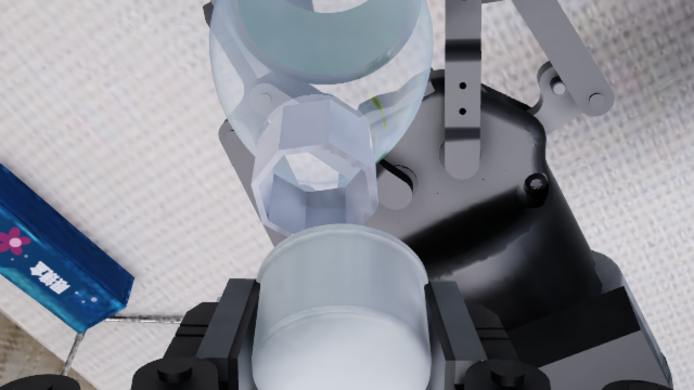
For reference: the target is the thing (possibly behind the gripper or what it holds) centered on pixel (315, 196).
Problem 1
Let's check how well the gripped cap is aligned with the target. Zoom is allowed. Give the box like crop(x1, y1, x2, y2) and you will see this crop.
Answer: crop(160, 30, 520, 390)
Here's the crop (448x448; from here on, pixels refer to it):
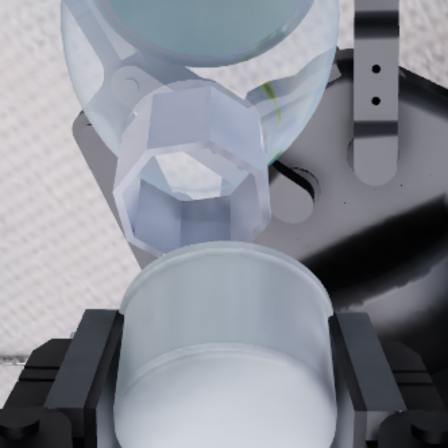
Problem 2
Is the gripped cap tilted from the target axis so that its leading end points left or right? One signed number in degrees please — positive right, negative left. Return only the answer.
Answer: 0
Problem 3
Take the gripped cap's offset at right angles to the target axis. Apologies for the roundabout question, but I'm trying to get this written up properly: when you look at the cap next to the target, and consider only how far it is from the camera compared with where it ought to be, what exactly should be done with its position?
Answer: Move it closer to the camera
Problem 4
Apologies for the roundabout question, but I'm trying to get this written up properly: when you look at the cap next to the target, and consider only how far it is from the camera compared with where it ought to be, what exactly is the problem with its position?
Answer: It's too far from the camera
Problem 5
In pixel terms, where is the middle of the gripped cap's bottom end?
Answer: [226, 322]
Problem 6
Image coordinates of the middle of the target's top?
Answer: [192, 207]
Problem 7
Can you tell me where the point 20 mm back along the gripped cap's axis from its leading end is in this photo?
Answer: [225, 420]
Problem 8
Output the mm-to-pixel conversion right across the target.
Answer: 5.9
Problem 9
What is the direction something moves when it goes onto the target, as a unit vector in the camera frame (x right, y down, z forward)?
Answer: [0.00, -0.60, 0.80]
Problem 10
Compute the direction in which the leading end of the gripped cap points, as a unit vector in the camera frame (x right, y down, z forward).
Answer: [0.00, -0.61, 0.79]
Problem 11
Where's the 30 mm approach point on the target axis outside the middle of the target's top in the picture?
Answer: [187, 332]
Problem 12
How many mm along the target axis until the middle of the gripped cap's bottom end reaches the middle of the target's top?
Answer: 18.3 mm
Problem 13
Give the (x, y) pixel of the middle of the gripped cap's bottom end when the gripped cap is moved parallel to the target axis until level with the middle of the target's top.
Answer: [226, 249]
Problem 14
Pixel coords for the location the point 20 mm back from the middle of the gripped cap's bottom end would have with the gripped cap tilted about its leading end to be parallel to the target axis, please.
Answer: [226, 419]
